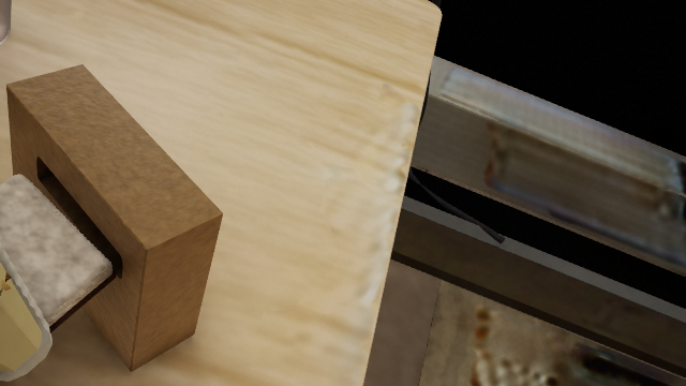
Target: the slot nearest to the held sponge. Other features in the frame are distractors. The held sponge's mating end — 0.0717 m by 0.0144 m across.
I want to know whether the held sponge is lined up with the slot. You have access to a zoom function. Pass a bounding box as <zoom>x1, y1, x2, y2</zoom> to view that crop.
<zoom>0, 90, 240, 330</zoom>
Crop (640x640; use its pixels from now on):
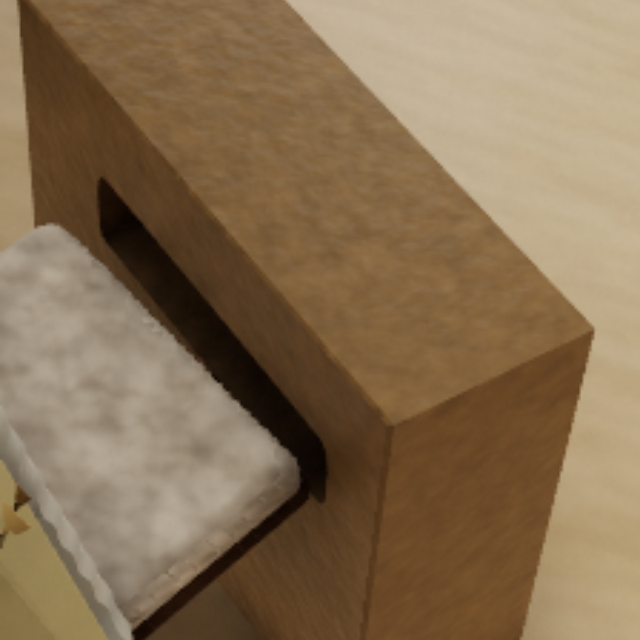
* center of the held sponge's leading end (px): [185, 346]
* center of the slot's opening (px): [207, 335]
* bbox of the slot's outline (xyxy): [96, 168, 330, 510]
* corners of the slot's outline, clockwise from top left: [96, 168], [330, 449], [324, 510], [99, 234]
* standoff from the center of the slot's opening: 4 mm
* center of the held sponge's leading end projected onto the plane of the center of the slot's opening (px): [208, 336]
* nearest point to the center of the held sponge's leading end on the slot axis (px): [184, 344]
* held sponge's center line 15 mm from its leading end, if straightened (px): [101, 381]
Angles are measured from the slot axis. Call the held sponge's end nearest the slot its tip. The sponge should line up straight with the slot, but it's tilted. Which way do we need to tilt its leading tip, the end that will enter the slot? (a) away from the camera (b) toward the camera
a
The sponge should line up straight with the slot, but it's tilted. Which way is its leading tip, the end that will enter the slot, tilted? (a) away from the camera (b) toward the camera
b
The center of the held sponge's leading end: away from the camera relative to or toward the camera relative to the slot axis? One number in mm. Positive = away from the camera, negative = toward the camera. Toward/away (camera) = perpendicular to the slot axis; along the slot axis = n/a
0
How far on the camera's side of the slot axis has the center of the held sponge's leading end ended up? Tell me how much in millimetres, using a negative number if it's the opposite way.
0
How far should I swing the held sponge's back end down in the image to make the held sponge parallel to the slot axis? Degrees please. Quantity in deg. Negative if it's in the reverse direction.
-17
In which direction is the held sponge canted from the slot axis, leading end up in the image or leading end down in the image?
up
